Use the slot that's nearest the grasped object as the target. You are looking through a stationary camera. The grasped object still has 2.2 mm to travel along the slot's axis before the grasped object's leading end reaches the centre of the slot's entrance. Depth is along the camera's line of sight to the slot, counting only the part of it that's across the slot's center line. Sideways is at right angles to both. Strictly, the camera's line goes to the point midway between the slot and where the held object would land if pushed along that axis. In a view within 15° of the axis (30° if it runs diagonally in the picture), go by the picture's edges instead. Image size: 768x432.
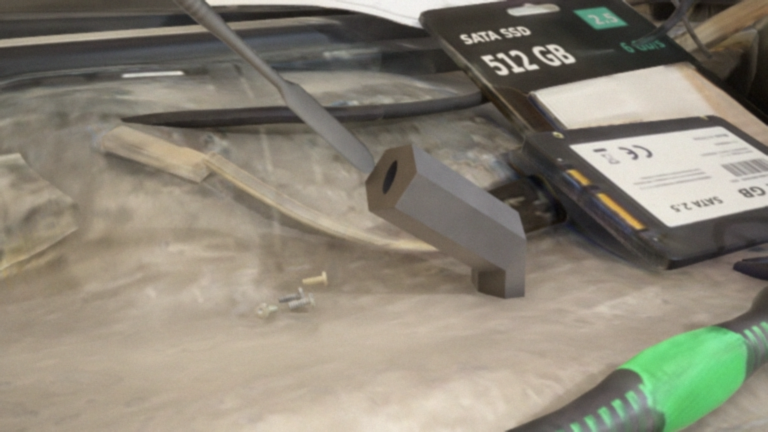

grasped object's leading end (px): x=373, y=168
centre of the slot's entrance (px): x=390, y=177
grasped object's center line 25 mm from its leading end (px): x=303, y=105
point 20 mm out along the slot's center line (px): x=325, y=138
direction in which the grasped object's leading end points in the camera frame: [0.59, 0.51, 0.62]
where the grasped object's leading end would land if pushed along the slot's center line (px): x=380, y=172
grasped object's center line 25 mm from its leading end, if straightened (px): x=290, y=118

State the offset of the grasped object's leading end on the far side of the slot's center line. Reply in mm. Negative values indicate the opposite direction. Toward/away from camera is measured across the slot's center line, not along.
5

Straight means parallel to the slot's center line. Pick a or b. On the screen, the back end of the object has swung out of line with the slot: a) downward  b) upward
b

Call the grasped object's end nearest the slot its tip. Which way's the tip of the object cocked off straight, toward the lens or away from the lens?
Away

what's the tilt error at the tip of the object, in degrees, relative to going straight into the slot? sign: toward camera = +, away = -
-3.5°
